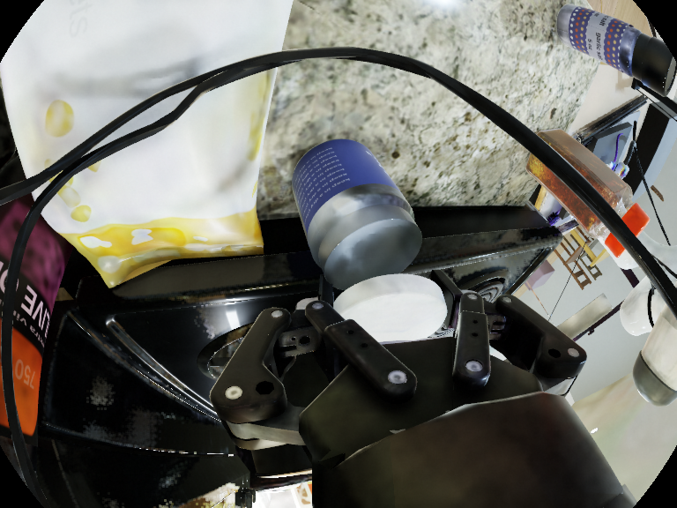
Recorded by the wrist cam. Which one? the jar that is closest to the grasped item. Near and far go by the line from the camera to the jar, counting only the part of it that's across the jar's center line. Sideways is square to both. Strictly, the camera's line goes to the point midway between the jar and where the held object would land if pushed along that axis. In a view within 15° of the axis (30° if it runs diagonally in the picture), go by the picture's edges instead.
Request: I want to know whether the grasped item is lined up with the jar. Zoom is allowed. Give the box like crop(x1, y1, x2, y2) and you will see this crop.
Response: crop(290, 170, 470, 350)
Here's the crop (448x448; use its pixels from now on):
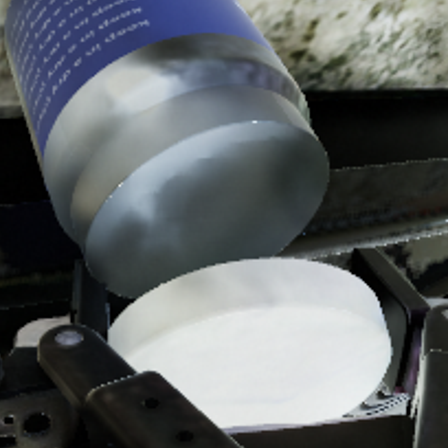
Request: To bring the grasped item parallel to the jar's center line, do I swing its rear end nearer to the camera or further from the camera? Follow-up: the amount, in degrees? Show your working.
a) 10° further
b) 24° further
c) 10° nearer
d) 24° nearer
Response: Leading end at [244, 349]
10 mm back along its center line: [250, 387]
If it were straight, that would be at [260, 386]
The difference has a component of 2.5 px nearer to the camera
At about 1.39 px/mm, that's 2.5 / 1.39 = 1.8 mm
Its rear end leans asin(1.8 / 10) = 10° that way, so its leading end points further from the camera
Final answer: a
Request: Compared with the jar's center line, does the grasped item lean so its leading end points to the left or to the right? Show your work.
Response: Leading end at [244, 349]
10 mm back along its center line: [250, 387]
If it were straight, that would be at [260, 386]
The difference has a component of 9.2 px to the left
At about 4.47 px/mm, that's 9.2 / 4.47 = 2.1 mm
Its rear end leans asin(2.1 / 10) = 12° that way, so its leading end points to the right
Final answer: Right
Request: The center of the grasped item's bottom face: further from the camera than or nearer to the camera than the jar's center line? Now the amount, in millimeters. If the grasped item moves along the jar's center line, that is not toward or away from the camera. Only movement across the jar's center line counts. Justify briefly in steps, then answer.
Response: Leading end at [244, 349], jar at [213, 223]
Gap along the axis ≈ 20.6 mm
Pushed straight on, it lands at [211, 279]
Its miss has a component of 48.7 px further from the camera
Scale that way ≈ 2.18 px/mm
Offset = 48.7 / 2.18 = 22.3 mm
Final answer: 22.3 mm further
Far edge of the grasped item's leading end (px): [268, 408]
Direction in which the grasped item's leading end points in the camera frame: [-0.04, -0.71, 0.70]
